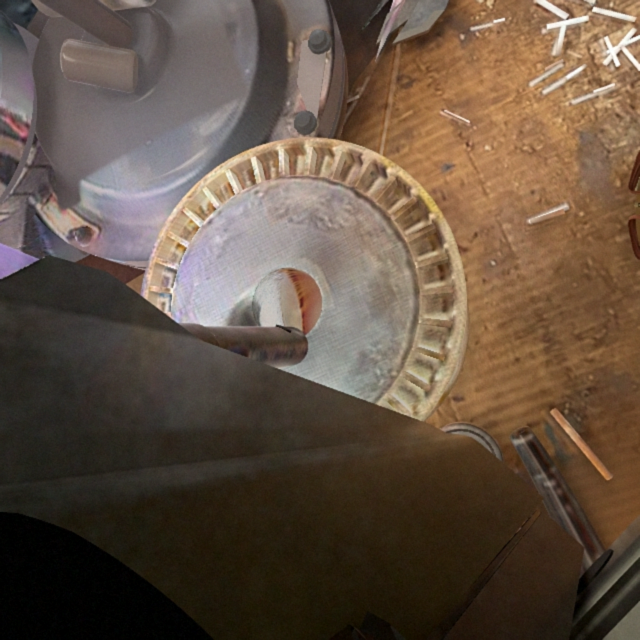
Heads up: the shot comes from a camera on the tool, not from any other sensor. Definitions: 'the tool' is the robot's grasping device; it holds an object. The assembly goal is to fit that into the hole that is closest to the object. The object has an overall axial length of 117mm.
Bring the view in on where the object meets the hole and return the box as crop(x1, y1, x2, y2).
crop(150, 270, 440, 560)
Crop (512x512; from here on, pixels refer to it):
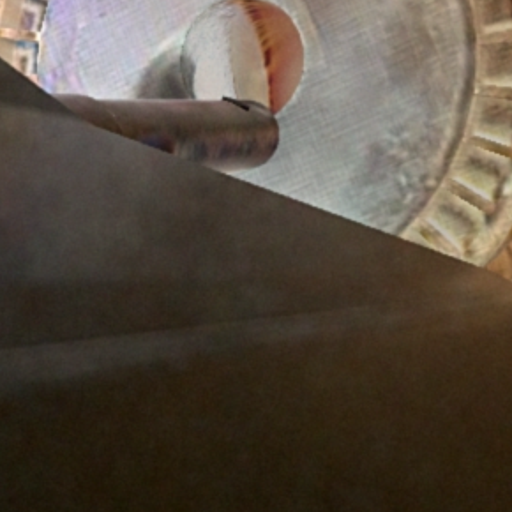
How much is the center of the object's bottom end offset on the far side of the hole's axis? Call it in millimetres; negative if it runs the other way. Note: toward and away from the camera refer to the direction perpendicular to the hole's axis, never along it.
-6.5
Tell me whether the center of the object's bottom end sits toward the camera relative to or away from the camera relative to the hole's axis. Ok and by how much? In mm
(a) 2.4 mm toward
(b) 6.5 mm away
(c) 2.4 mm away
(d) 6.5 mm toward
d
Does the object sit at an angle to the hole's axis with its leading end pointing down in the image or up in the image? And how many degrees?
up, 5 degrees
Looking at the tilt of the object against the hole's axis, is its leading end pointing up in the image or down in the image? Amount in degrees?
up, 5 degrees
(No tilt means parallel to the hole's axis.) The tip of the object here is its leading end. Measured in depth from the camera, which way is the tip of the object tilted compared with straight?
Away from the camera
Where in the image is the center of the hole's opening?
(241, 60)
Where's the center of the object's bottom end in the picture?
(247, 134)
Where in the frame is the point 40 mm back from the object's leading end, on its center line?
(164, 142)
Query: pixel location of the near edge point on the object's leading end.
(279, 142)
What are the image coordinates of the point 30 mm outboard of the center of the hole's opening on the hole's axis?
(181, 38)
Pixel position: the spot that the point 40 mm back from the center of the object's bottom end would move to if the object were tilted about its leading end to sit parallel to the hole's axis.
(161, 121)
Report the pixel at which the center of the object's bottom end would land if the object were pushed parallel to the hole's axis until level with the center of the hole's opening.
(252, 135)
